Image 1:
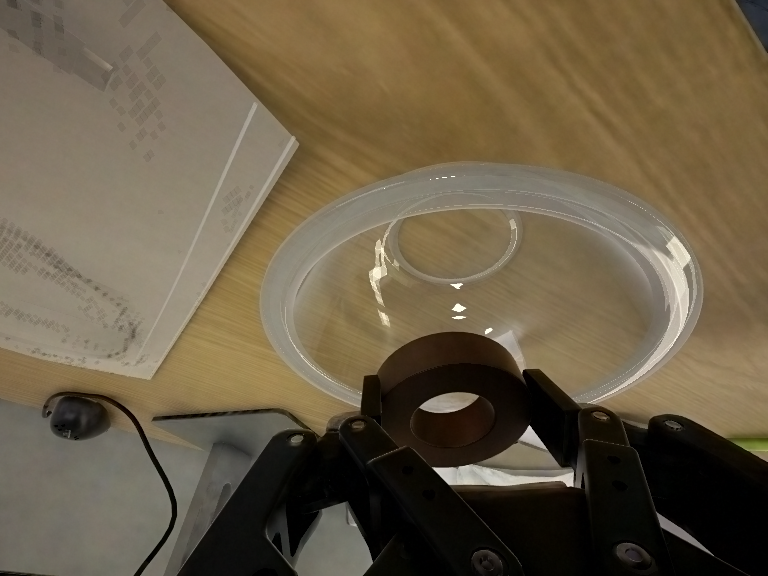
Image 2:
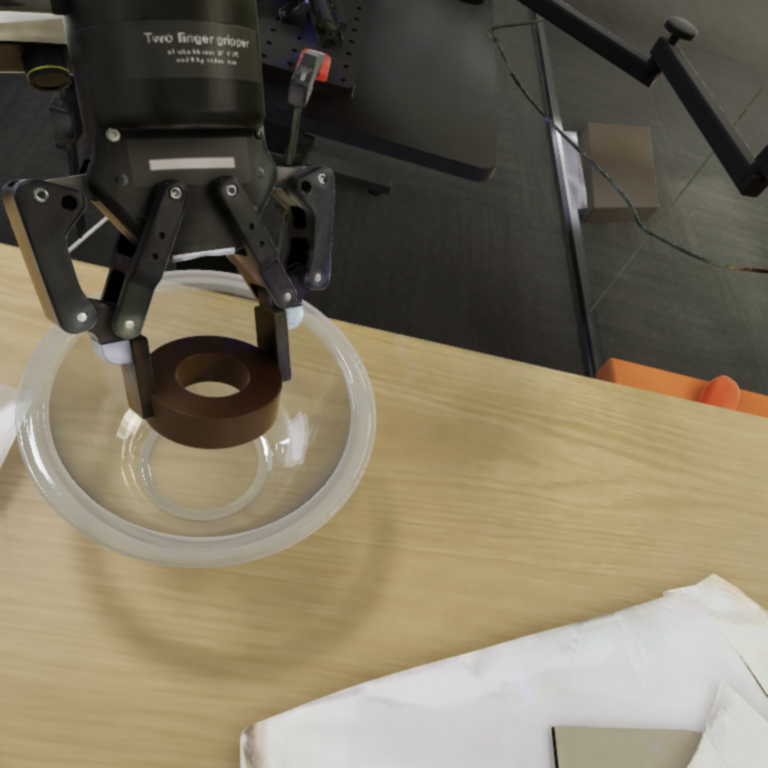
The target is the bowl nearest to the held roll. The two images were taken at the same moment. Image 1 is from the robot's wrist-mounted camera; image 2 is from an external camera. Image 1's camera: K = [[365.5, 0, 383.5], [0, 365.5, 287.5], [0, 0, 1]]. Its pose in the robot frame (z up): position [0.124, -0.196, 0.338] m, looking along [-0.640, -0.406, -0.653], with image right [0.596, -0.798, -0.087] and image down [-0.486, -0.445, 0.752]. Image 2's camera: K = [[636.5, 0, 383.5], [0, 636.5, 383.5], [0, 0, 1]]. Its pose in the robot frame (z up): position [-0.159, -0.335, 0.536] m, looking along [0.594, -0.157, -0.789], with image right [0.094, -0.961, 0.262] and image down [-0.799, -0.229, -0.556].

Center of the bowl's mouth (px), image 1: (459, 351)
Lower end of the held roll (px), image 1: (445, 386)
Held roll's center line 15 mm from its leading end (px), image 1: (451, 414)
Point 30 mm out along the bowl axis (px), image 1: (462, 417)
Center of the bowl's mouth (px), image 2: (210, 394)
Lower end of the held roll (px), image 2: (211, 403)
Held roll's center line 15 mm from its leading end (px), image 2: (213, 379)
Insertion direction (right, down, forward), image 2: [-0.26, 0.56, 0.79]
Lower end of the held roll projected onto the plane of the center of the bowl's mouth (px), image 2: (210, 416)
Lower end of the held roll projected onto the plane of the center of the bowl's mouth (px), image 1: (444, 364)

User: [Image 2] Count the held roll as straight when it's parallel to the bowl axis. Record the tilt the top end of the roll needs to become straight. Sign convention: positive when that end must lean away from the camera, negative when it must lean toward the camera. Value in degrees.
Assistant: -18°

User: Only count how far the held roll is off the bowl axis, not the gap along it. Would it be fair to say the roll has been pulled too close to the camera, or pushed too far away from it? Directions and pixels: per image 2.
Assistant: pulled

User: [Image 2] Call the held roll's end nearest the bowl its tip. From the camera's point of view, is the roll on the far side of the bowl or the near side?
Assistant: The near side

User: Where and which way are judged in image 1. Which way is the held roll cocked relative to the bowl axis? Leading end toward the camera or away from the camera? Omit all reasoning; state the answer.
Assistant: Away
